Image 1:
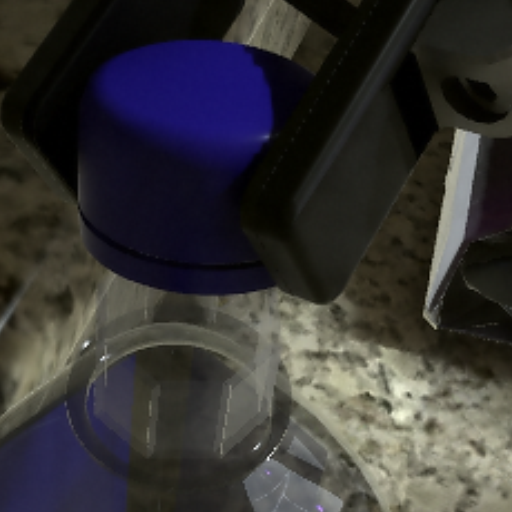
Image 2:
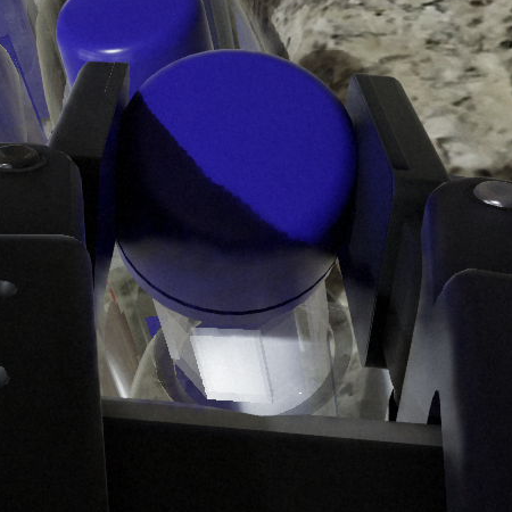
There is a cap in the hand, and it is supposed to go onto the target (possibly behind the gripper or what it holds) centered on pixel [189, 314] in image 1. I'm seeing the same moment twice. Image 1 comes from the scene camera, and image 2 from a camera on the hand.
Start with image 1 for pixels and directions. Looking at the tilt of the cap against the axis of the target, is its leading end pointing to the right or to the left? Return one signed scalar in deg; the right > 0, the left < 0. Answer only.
4

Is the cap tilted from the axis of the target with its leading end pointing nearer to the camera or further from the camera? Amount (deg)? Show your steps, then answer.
Leading end at [205, 228]
20 mm back along its center line: [211, 80]
If it were straight, that would be at [219, 111]
The difference has a component of 36.6 px further from the camera
At about 5.96 px/mm, that's 36.6 / 5.96 = 6.1 mm
Its top leans asin(6.1 / 20) = 18° that way, so its leading end points nearer to the camera
=> nearer, 18 deg

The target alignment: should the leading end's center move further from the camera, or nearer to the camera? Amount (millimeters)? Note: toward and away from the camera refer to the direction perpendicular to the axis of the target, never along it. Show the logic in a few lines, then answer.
Image 1: leading end at [205, 228], target at [189, 314]
Image 2: leading end at [226, 220], target at [235, 270]
Let g be the gap along the axis, d the offset away from image 1's camera, and s the offset to the right in image 1
s ≈ 0.8 mm
In image 1 it looks 10.8 mm out along the axis: 0.62 g + 0.79 d = 10.8
In image 2 it looks 6.9 mm out along the axis: 0.65 g - 0.71 d - 0.27 s = 6.9
Solving: g = 13.9 mm, d = 2.7 mm
=> nearer, 2.7 mm
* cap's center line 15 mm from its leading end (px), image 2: [235, 159]
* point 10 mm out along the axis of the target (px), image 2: [225, 224]
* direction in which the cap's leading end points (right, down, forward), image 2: [0.01, 0.52, 0.85]
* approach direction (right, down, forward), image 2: [0.21, 0.70, 0.68]
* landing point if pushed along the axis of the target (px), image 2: [240, 285]
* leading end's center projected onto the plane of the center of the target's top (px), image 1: [197, 298]
